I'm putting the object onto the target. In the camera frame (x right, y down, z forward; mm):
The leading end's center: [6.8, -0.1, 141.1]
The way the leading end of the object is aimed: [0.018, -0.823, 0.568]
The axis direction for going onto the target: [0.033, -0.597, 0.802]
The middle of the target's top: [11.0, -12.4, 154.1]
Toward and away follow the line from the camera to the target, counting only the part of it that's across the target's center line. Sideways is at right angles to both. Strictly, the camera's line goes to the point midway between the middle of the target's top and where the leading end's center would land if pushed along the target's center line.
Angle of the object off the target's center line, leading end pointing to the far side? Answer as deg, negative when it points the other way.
-19
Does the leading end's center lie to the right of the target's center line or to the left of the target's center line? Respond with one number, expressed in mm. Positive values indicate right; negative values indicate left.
-4
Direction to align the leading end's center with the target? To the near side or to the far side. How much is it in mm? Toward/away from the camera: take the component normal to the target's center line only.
near side, 2 mm
